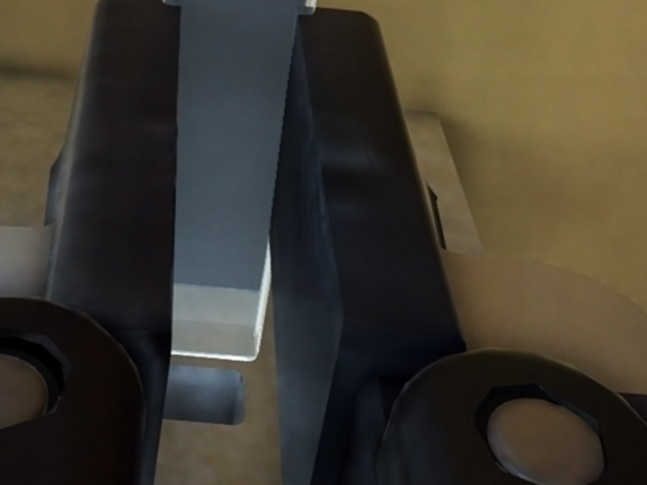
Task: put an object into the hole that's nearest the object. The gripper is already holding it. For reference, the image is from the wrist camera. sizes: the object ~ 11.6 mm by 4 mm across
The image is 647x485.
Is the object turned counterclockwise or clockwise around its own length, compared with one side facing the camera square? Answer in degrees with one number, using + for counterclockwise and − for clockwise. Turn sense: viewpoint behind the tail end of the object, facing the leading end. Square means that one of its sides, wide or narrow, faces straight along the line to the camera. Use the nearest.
4

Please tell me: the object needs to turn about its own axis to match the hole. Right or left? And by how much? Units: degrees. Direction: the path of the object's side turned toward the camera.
Right, 1°

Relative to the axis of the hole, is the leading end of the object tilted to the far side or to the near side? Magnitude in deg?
Near side, 1°

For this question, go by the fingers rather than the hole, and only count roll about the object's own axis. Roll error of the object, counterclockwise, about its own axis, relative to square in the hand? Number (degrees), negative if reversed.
-1

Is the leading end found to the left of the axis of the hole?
No

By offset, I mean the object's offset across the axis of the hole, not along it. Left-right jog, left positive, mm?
1.6 mm

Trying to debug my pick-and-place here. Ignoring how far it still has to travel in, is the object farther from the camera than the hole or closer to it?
Closer

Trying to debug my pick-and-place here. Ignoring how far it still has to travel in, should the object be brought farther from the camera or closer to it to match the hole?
Farther
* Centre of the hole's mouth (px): [171, 391]
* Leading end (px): [195, 343]
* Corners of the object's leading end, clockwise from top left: [134, 322], [256, 334], [257, 365], [131, 353]
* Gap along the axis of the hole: 11.0 mm
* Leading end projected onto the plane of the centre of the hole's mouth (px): [183, 425]
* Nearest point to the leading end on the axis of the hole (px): [182, 310]
